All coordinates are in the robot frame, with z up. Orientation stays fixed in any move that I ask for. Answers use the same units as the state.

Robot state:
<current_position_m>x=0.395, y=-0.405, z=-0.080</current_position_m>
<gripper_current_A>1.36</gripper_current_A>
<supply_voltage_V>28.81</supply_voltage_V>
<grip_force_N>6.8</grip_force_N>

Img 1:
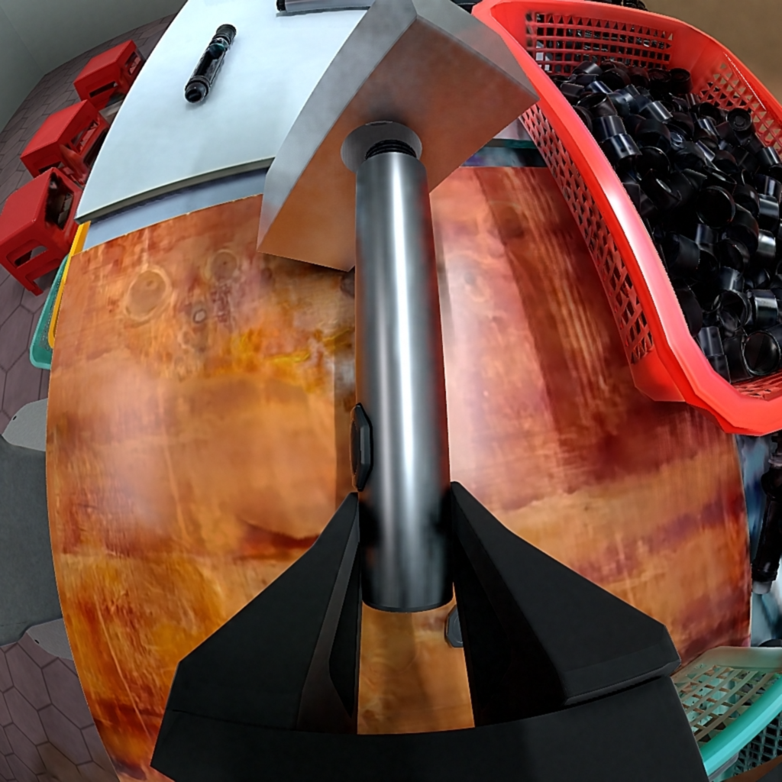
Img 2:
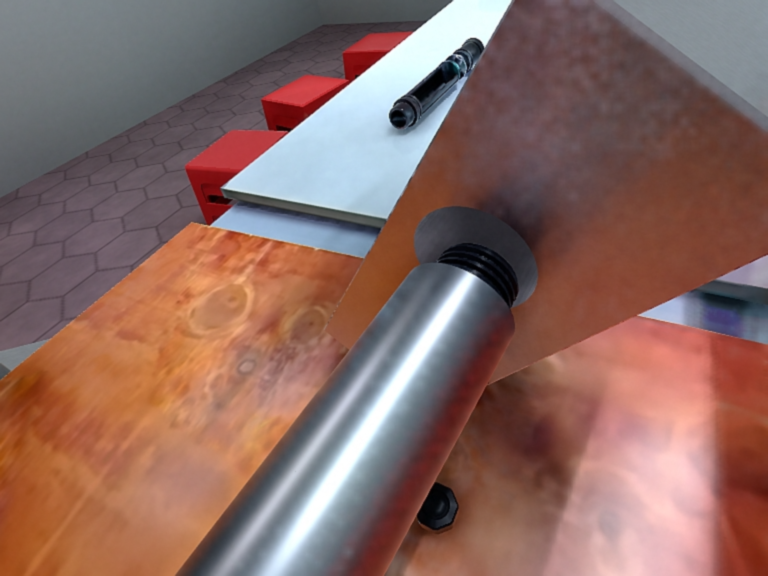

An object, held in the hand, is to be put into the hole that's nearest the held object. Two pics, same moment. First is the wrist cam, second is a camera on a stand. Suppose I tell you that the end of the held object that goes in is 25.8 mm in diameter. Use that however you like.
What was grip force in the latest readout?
6.8 N
